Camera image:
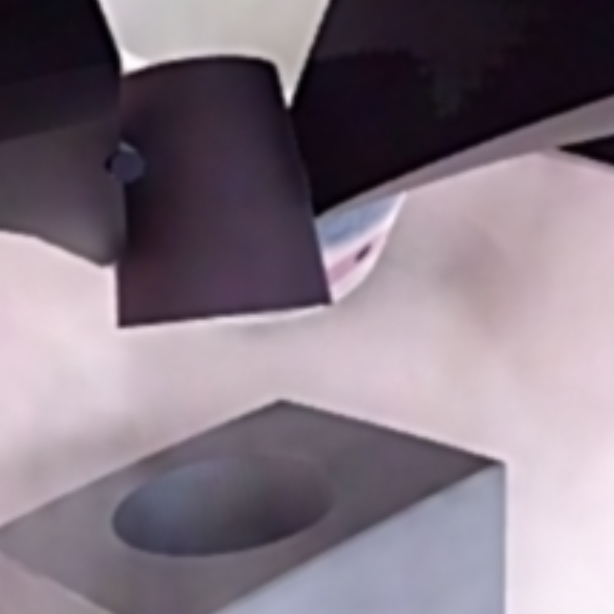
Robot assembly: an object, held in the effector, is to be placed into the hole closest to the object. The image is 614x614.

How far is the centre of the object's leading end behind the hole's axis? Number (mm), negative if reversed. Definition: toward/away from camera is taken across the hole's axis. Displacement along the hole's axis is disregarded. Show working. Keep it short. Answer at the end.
Leading end at (224, 313), hole at (224, 500)
Gap along the axis ≈ 28.0 mm
Pushed straight in, it lands at (253, 492)
Its miss has a component of 3.5 px away from the viewer
Scale that way ≈ 2.76 px/mm
Offset = 3.5 / 2.76 = 1.3 mm
Final answer: 1.3
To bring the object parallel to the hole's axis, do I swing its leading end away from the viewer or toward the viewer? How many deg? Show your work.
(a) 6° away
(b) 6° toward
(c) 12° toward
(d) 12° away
If it were straight, the object would be seen about 76° from end-on
It's seen about 88° from end-on
Its back end leans 88 - 76 = 12° away from the viewer, so its leading end points toward the viewer
Final answer: d
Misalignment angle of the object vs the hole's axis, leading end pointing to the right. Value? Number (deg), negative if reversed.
-3
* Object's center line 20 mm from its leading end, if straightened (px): (201, 174)
